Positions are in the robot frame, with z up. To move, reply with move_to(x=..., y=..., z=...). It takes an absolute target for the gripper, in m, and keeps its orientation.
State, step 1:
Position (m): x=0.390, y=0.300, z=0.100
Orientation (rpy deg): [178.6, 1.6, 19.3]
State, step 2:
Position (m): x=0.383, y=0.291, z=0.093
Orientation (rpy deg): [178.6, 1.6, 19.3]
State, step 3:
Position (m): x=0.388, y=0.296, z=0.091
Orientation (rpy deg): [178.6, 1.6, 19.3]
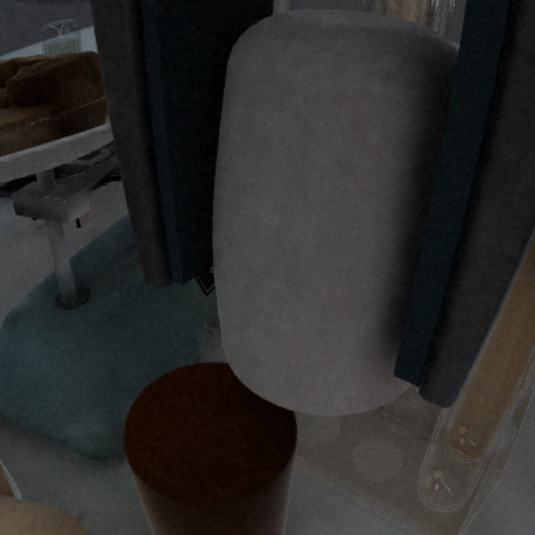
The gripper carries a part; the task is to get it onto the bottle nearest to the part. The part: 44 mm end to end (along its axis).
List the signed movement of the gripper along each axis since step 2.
x=0.005, y=0.005, z=-0.002

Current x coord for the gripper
0.388 m

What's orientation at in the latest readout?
[178.6, 1.6, 19.3]

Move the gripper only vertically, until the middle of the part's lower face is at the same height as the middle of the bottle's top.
move_to(x=0.388, y=0.296, z=0.071)
